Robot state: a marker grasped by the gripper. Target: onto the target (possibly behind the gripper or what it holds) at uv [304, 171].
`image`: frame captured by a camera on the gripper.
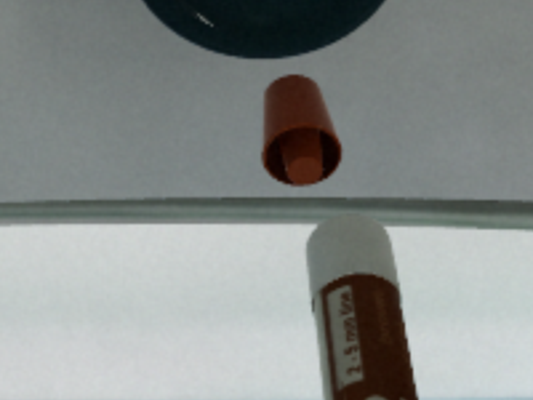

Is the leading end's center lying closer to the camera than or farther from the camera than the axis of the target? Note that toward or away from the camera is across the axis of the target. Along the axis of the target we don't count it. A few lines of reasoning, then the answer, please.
Leading end at (347, 243), target at (304, 171)
Gap along the axis ≈ 28.5 mm
Pushed straight on, it lands at (330, 154)
Its miss has a component of 13.0 px closer to the camera
Scale that way ≈ 3.31 px/mm
Offset = 13.0 / 3.31 = 3.9 mm
Answer: Closer
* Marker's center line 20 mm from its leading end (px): (359, 317)
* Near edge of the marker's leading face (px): (342, 212)
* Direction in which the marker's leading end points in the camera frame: [0.00, -0.79, 0.61]
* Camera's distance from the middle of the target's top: 22.0 cm
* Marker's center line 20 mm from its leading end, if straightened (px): (360, 317)
